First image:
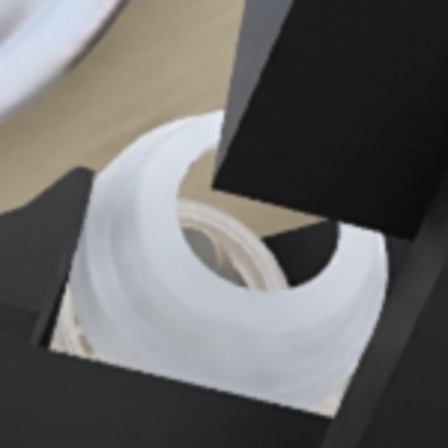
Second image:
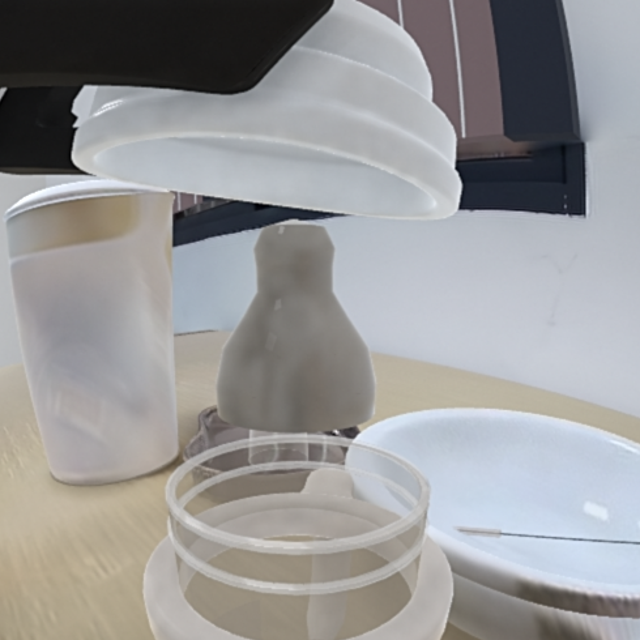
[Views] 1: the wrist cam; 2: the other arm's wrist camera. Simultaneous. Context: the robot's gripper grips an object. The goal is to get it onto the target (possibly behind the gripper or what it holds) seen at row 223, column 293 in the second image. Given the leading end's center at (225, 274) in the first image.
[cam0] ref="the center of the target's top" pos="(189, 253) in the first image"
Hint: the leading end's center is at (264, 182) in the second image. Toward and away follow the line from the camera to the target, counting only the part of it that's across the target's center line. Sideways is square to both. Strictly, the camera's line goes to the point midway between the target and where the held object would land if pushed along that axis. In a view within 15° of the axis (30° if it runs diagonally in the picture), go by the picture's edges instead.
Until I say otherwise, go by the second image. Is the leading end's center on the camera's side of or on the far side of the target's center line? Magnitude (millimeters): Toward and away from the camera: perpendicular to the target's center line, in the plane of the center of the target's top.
5.7 mm to the camera's side

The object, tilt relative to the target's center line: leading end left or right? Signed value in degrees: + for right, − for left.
-10

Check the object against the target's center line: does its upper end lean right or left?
right

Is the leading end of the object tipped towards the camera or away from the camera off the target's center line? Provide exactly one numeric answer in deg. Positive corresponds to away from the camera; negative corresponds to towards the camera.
3

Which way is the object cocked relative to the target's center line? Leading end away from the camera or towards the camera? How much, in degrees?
3° away
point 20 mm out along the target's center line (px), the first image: (207, 220)
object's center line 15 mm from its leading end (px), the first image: (247, 236)
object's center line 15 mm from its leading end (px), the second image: (281, 87)
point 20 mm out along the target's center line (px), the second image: (291, 103)
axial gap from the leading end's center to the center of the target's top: 5.4 mm
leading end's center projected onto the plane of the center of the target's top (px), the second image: (265, 219)
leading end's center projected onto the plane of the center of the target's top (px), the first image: (220, 282)
